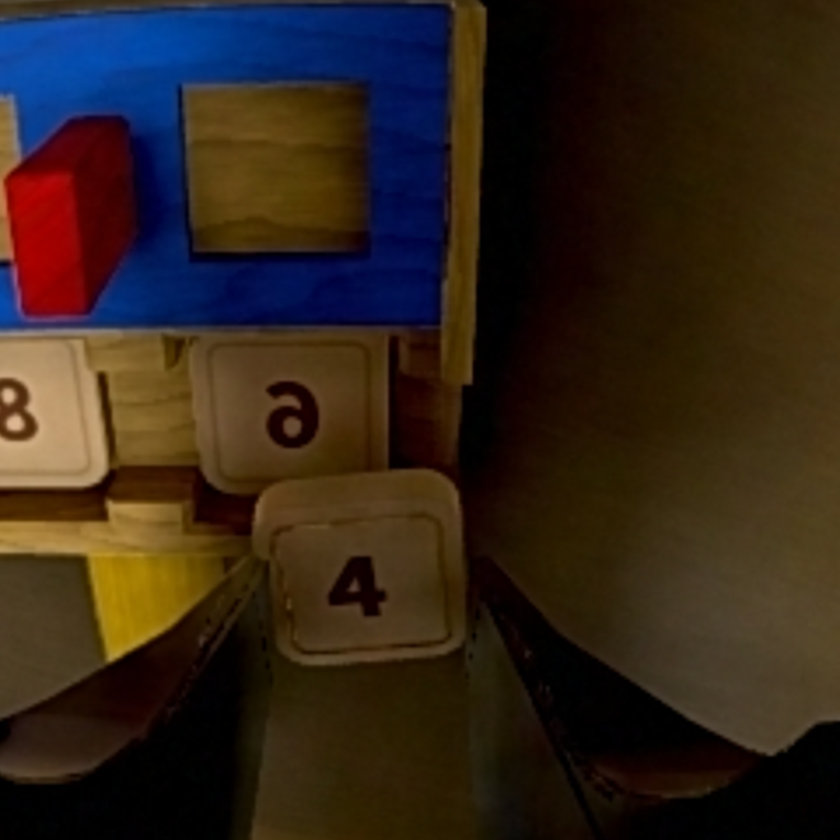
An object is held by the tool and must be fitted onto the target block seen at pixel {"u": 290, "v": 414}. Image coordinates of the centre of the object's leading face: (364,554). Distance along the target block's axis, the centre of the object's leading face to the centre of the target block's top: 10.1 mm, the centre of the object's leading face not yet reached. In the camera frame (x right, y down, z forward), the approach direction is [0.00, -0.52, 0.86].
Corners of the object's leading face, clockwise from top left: (250,481), (454,462), (469,621), (284,636)
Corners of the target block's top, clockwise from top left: (184,324), (390,322), (390,497), (201,497)
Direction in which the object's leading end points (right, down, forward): [0.01, -0.52, 0.86]
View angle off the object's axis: 37 degrees
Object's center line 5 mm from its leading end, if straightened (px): (364,576)
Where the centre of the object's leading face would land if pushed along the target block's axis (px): (365,514)
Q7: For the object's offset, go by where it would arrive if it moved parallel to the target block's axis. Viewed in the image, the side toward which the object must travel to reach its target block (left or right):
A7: Left
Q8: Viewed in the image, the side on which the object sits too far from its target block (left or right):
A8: Right
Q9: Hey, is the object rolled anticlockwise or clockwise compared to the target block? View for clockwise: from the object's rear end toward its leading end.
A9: Anticlockwise
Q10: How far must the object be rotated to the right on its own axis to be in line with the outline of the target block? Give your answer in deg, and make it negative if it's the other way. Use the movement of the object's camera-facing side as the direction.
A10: 7
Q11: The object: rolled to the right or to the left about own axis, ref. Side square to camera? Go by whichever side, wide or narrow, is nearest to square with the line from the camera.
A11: Left
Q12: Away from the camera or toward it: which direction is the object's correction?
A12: Toward the camera.
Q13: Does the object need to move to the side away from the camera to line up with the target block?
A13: No
